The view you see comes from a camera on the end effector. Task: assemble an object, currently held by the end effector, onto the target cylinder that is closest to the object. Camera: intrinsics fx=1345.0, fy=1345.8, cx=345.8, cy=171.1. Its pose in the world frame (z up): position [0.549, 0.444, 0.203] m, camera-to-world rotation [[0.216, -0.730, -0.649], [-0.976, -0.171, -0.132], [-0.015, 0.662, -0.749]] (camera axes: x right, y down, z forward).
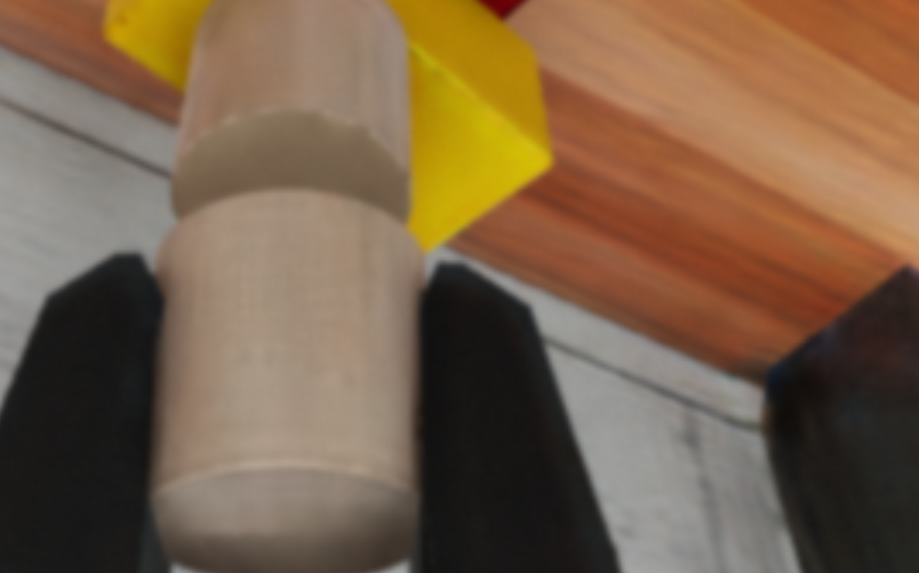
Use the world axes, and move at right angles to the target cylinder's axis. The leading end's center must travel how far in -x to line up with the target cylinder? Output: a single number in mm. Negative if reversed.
+2.9
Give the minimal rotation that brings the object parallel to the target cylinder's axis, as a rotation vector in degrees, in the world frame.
[-4, 11, 0]
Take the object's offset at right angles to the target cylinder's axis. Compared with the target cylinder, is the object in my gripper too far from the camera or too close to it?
It's too close to the camera.
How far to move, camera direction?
2.8 mm away from the camera.
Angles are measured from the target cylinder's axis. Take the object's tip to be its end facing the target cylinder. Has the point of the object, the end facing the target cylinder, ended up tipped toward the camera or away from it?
Toward the camera
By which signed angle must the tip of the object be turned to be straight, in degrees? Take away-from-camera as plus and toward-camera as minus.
+11.1°
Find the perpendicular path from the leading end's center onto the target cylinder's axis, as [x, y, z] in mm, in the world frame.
[-2.9, 0.0, 0.0]
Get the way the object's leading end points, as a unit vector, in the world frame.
[0.18, 0.07, -0.98]
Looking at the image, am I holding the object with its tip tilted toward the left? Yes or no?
Yes
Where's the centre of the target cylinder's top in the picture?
(291, 203)
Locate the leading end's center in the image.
(291, 265)
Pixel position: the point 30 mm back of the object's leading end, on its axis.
(287, 531)
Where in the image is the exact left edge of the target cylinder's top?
(168, 195)
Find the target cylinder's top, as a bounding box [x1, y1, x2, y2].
[169, 109, 410, 287]
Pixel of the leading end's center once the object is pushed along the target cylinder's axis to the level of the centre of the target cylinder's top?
(296, 185)
